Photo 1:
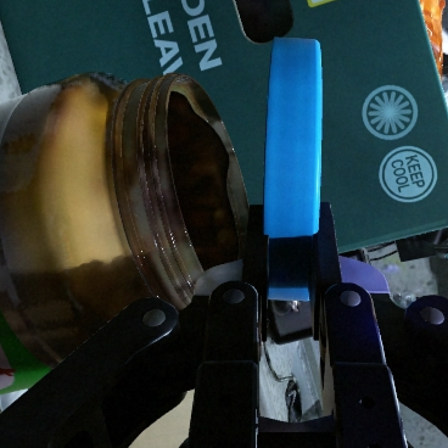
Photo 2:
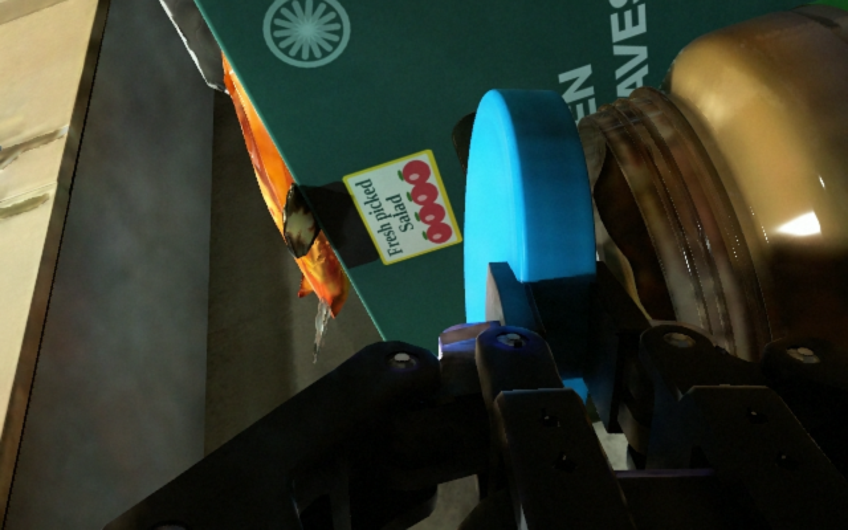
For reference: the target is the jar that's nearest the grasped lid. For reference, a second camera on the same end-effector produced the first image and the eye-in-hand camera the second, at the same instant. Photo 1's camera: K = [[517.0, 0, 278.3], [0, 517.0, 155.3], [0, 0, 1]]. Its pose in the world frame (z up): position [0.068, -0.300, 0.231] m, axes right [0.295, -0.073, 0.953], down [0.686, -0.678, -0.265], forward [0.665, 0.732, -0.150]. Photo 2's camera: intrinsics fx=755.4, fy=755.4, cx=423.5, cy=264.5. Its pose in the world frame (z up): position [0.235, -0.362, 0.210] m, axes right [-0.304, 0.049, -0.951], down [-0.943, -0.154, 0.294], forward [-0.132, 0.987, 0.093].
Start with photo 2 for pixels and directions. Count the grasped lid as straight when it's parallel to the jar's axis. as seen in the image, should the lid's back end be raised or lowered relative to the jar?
it should be lowered.
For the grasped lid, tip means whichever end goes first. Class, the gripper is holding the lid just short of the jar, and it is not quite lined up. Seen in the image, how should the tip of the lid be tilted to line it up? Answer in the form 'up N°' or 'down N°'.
up 15°
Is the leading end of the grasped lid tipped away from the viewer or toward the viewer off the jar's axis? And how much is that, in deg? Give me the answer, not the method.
Away, 10°
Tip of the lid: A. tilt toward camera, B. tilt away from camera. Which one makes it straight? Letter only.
A
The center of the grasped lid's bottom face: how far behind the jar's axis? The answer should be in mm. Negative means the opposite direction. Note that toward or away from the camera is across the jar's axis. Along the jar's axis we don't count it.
7.6
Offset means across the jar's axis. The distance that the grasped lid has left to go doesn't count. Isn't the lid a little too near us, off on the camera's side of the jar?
No
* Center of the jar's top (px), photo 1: [217, 187]
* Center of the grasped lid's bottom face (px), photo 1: [271, 167]
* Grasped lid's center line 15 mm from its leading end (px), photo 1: [311, 168]
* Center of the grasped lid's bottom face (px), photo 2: [545, 271]
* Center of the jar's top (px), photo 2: [628, 277]
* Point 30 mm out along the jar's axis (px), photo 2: [513, 311]
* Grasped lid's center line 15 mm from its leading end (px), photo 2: [489, 272]
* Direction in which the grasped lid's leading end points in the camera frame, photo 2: [1.00, -0.02, 0.07]
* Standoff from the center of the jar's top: 18.9 mm
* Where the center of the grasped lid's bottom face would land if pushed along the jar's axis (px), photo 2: [614, 250]
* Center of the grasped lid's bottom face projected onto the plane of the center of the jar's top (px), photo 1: [223, 180]
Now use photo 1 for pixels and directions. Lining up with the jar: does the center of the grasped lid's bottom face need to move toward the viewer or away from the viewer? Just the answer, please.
Toward
